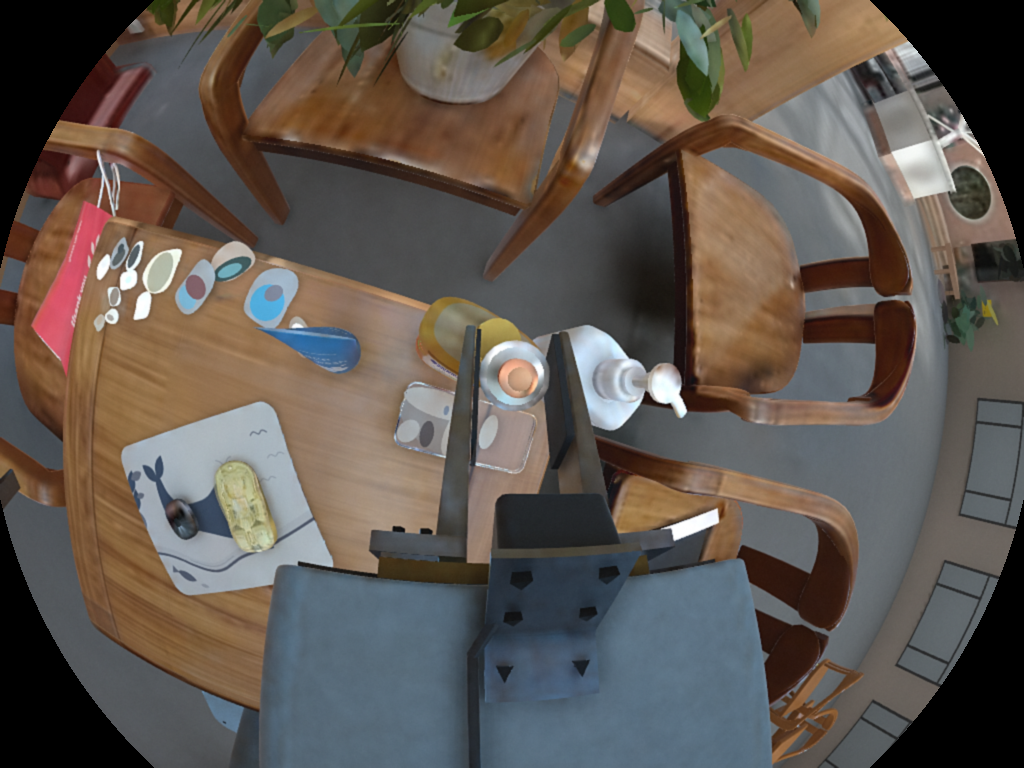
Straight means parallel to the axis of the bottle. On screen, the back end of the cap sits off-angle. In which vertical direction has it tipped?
Down
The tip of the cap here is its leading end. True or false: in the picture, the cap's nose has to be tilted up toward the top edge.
False
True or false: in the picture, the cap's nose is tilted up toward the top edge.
True
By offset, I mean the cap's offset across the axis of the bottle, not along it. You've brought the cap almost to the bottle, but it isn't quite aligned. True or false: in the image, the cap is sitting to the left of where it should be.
False
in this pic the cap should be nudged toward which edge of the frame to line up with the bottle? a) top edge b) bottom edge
a
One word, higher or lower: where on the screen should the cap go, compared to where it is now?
higher
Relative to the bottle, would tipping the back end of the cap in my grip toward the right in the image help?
Yes
